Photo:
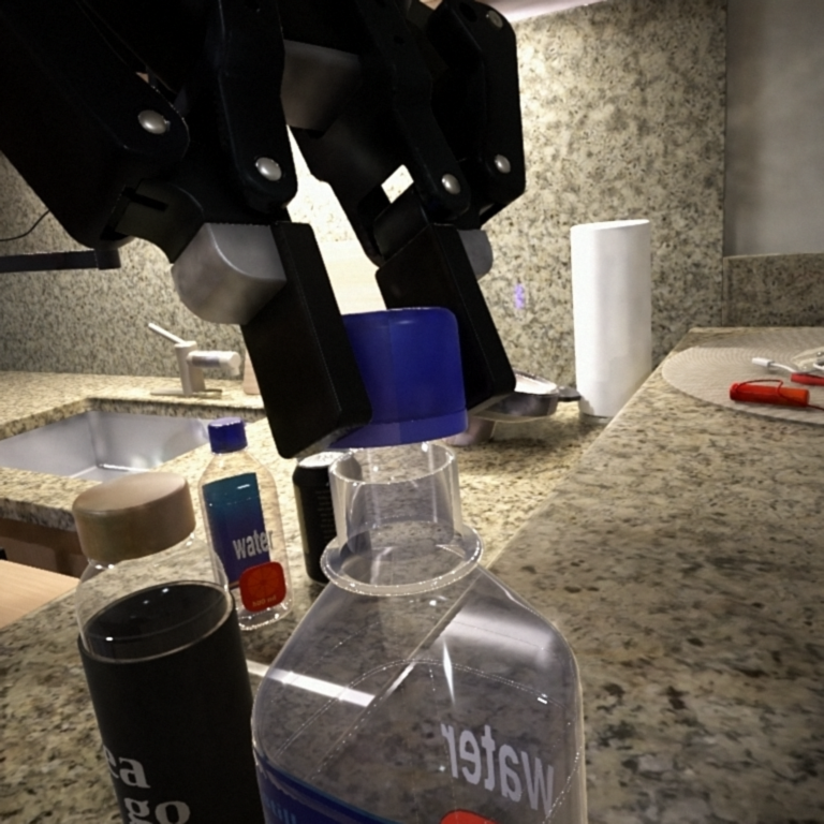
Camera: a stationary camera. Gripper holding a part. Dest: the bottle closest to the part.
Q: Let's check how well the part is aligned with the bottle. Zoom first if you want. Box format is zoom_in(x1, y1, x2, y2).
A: zoom_in(310, 260, 630, 580)
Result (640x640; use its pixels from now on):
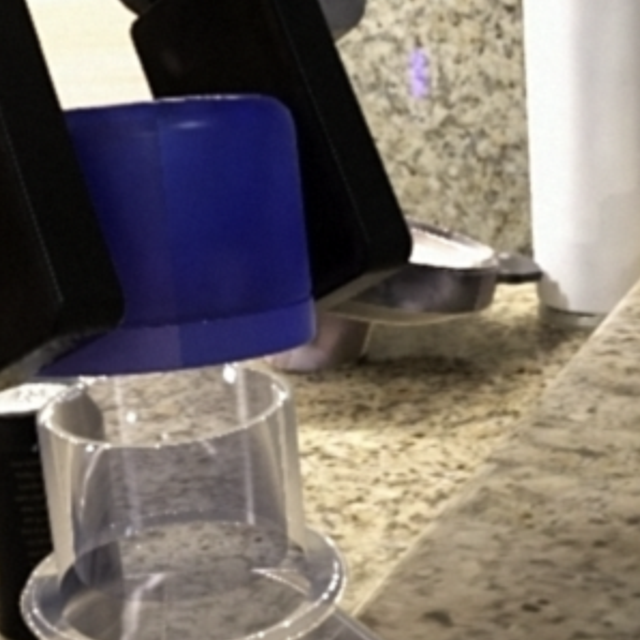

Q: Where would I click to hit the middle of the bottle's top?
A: [165, 402]

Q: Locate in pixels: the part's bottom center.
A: [157, 350]

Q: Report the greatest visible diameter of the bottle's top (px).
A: 260

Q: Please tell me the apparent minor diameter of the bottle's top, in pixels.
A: 86

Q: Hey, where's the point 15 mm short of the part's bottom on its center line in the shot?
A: [142, 195]

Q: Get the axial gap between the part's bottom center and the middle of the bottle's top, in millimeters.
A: 5.4

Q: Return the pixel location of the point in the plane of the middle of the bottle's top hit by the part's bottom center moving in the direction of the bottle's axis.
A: [163, 403]

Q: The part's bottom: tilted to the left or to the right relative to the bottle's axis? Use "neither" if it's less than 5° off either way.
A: neither

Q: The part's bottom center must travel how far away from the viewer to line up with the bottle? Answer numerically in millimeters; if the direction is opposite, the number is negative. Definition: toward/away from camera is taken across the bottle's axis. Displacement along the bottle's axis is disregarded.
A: 0.3

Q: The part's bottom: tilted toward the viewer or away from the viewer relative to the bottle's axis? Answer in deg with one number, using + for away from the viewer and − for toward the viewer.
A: -10

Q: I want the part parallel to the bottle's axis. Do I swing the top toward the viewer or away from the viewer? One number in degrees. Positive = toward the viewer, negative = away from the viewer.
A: 10
